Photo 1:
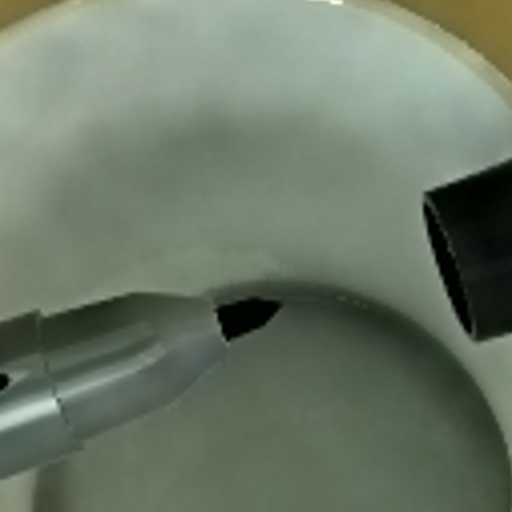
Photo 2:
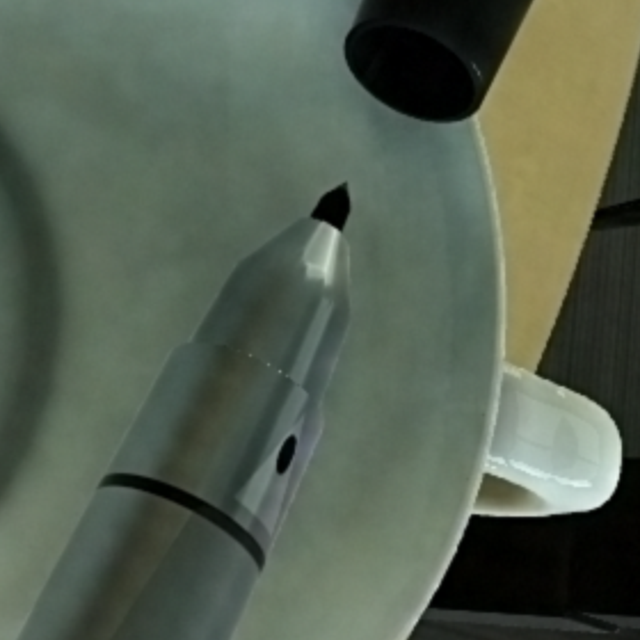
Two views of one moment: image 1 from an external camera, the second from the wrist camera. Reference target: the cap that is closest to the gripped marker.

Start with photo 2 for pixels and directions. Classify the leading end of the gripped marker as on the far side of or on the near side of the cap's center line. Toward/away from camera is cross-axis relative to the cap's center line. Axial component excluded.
near side
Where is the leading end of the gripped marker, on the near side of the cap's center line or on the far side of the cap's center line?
near side
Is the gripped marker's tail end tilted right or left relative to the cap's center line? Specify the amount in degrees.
2° right
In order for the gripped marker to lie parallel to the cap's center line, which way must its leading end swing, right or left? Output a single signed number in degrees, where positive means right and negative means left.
2
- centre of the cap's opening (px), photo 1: [448, 268]
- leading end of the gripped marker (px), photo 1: [286, 302]
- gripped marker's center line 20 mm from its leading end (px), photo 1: [98, 367]
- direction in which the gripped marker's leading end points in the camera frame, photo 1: [0.95, -0.32, 0.00]
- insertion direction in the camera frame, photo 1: [0.95, -0.31, -0.02]
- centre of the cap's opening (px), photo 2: [412, 72]
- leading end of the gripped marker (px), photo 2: [347, 180]
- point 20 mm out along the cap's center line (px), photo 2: [337, 218]
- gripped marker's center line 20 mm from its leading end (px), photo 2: [263, 353]
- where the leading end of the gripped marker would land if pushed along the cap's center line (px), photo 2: [410, 60]
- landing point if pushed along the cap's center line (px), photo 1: [443, 251]
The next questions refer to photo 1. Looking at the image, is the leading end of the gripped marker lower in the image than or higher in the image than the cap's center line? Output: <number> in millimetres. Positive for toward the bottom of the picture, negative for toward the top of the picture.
-2
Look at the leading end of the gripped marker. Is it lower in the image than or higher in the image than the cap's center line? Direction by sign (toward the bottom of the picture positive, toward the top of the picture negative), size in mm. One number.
-2
